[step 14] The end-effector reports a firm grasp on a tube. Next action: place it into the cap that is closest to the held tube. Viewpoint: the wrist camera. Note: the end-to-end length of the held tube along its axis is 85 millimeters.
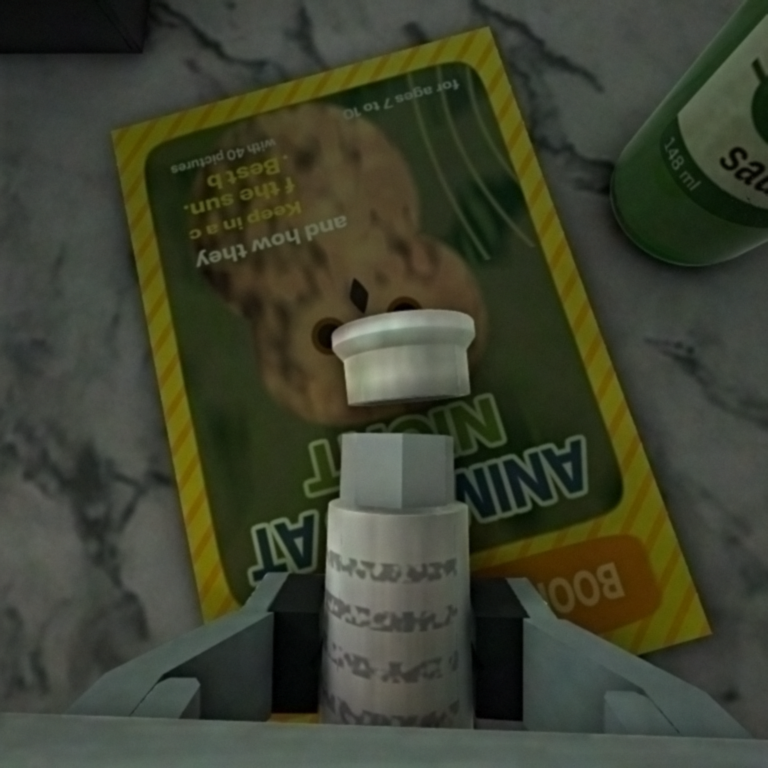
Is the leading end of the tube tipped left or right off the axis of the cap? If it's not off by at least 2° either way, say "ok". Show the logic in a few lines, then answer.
Leading end at [398, 435]
50 mm back along its center line: [395, 699]
If it were straight, that would be at [421, 682]
The difference has a component of 25.9 px left
At about 5.07 px/mm, that's 25.9 / 5.07 = 5.1 mm
Its back end leans asin(5.1 / 50) = 6° that way, so its leading end points right
So: right
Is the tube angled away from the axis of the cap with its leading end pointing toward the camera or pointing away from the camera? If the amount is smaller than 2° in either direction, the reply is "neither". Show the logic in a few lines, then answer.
If it were straight, the tube would be seen about 93° from end-on
It's seen about 88° from end-on
Its back end leans 93 - 88 = 5° toward the camera, so its leading end points away from the camera
So: away
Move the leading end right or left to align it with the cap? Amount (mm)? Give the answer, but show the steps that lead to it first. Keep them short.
Leading end at [398, 435], cap at [408, 400]
Gap along the axis ≈ 7.6 mm
Pushed straight in, it lands at [394, 400]
Its miss has a component of 14.0 px left
Scale that way ≈ 4.39 px/mm
Offset = 14.0 / 4.39 = 3.2 mm
So: right, 3.2 mm
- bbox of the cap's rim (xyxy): [356, 394, 462, 405]
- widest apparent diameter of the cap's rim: 107 px
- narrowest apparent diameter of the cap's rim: 5 px
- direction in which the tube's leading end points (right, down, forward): [0.02, -0.98, 0.18]
